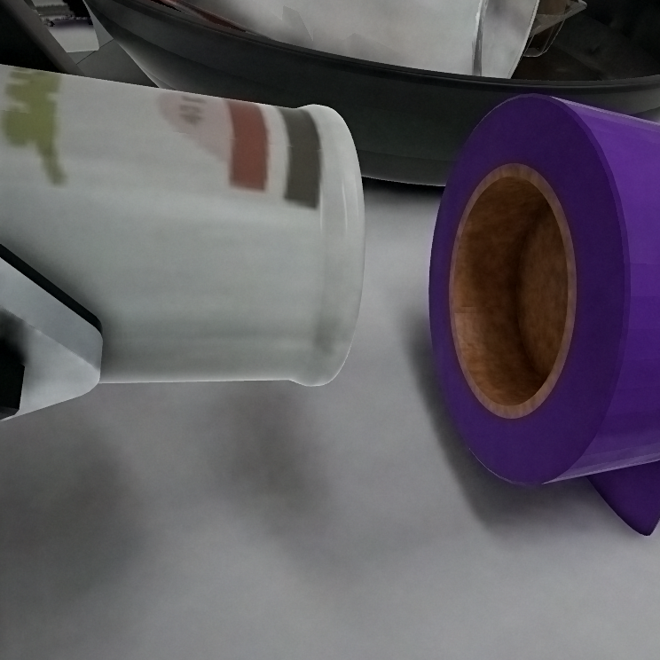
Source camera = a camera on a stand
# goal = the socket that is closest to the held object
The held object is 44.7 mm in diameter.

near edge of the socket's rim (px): [567, 297]
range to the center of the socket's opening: 12.9 cm
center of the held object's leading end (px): [323, 249]
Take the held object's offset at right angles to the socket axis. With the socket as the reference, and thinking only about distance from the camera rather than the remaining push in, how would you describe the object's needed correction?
Further from the camera
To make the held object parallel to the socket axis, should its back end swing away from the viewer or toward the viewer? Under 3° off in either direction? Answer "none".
none
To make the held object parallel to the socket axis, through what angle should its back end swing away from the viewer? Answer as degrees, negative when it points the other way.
1.0
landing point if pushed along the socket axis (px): [521, 260]
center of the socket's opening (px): [502, 292]
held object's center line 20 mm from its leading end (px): [179, 239]
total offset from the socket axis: 10.1 mm
